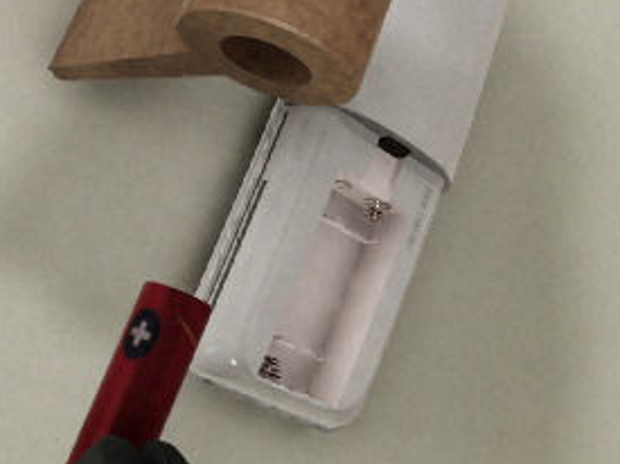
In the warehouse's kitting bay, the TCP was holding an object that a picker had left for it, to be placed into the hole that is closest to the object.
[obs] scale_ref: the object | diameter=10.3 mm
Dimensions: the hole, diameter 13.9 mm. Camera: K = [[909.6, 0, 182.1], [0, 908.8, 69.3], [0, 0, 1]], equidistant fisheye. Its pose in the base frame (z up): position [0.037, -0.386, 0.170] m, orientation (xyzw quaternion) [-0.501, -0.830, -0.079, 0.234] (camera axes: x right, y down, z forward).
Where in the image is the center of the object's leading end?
(182, 286)
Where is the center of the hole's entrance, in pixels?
(265, 61)
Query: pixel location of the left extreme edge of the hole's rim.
(218, 42)
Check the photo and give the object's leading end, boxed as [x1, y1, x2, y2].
[148, 271, 216, 300]
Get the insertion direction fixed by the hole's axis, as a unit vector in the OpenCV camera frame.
[0.39, -0.87, 0.31]
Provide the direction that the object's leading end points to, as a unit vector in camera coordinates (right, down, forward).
[0.38, -0.86, 0.33]
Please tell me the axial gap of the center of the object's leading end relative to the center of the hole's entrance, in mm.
32.6
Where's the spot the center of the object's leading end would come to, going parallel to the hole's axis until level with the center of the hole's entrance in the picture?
(270, 76)
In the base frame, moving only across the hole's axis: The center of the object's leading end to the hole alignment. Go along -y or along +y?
-y
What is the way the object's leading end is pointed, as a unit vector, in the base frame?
[-1.00, 0.00, -0.02]
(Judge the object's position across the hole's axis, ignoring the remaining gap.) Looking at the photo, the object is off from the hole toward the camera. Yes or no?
No
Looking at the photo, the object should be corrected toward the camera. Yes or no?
Yes
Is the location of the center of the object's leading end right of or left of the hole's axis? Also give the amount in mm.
1.5 mm right
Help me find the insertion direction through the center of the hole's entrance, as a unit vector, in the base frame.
[-1.00, 0.00, 0.00]
